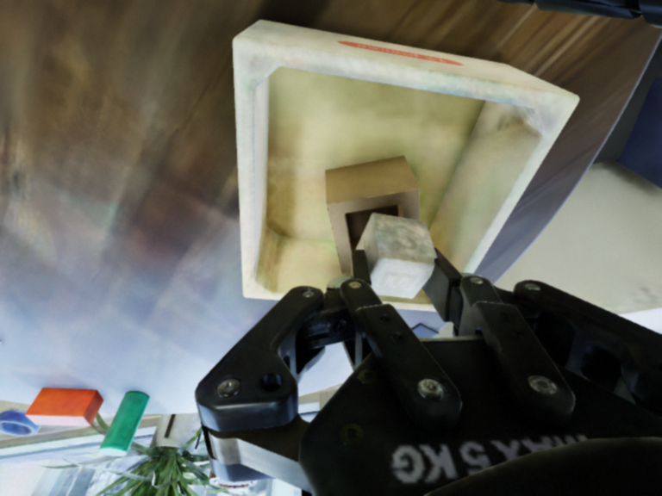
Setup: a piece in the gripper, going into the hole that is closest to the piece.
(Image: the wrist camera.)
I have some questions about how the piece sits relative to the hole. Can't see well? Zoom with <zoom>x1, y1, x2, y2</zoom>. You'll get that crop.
<zoom>300, 150, 460, 310</zoom>
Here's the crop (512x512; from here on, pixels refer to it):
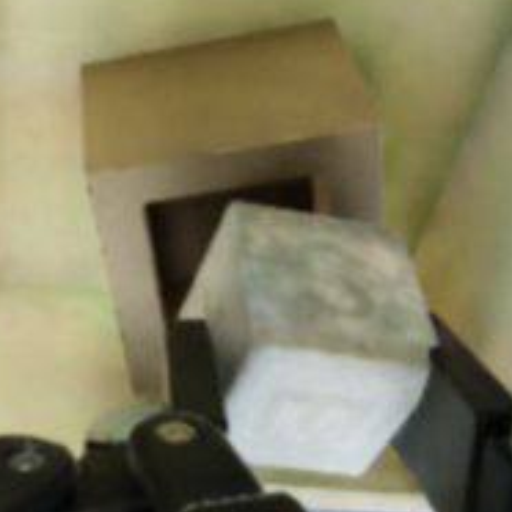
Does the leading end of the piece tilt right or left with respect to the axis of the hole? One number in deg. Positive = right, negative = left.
2
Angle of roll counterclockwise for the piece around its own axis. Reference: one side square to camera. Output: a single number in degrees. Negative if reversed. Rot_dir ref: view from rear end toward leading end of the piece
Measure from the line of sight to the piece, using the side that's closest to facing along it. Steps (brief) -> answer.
Across its leading end, its midline runs from [200, 262] to [363, 286]
Square to the camera, that would run from [198, 292] to [371, 256]
So it's rolled about 30° clockwise
Answer: -30
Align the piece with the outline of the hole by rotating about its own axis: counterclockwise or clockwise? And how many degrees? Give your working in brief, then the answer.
Across its leading end, its midline runs from [200, 262] to [363, 286]
Matched to the hole, that would run from [196, 287] to [371, 261]
So it's rolled about 24° clockwise
Answer: Counterclockwise, 24°
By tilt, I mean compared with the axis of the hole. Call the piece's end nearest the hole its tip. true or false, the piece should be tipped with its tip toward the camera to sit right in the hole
false
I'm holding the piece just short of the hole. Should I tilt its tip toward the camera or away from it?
Away from the camera.
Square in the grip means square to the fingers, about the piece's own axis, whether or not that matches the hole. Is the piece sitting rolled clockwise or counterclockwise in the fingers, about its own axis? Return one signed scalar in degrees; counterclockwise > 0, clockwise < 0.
-14
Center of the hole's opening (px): [242, 262]
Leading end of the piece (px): [283, 274]
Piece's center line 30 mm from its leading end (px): [313, 416]
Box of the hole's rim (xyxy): [140, 171, 335, 341]
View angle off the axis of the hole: 39°
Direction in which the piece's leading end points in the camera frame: [-0.03, -0.75, 0.66]
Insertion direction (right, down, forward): [-0.03, -0.65, 0.76]
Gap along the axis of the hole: 6.1 mm
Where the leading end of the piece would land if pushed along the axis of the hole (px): [277, 253]
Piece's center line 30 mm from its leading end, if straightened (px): [317, 398]
